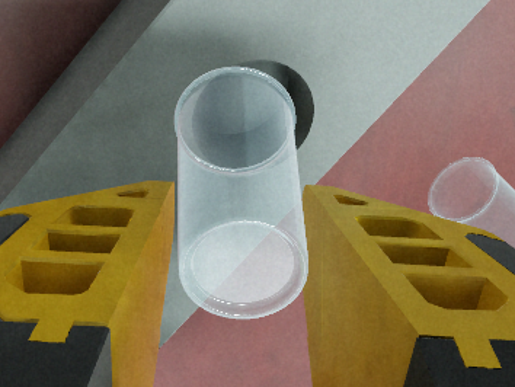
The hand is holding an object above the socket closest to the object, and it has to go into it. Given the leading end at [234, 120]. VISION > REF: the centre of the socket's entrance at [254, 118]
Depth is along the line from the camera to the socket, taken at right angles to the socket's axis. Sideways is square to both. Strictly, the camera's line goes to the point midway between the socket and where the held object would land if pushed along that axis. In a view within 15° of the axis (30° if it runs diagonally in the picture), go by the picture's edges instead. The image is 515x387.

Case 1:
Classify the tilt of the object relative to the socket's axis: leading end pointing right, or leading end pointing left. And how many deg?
Right, 11 deg
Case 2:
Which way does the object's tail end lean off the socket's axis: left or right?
Left
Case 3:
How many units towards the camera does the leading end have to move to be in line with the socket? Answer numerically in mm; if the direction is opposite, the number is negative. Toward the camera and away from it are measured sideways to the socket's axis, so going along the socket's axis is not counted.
-8
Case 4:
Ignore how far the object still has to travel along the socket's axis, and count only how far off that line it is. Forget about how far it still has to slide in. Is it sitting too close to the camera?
Yes
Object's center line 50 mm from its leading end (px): [242, 252]
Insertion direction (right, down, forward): [-0.20, -0.37, 0.91]
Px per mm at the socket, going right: 3.6
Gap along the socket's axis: 9 mm
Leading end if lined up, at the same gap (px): [262, 133]
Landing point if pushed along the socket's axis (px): [227, 106]
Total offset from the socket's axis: 9 mm
